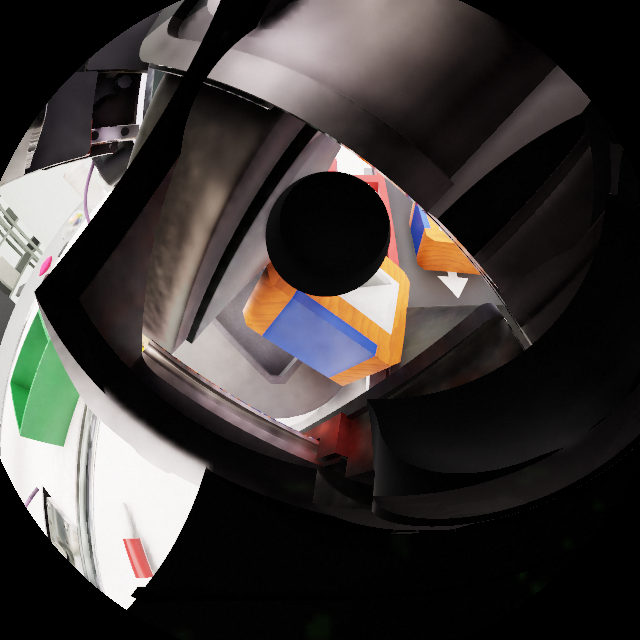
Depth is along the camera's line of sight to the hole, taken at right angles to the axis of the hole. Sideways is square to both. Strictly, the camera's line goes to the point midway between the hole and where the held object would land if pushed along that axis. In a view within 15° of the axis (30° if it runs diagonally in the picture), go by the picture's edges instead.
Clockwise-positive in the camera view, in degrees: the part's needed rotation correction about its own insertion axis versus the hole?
13.9°
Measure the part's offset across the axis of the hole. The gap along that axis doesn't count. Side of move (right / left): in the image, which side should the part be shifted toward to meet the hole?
Left
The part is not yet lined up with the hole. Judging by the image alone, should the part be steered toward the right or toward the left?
Toward the left
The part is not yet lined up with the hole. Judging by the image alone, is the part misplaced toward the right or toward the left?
Toward the right
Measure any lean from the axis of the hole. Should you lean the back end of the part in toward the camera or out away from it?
away
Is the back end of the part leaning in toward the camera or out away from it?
toward
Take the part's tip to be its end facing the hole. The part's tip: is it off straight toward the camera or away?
Away, by 3.0°.
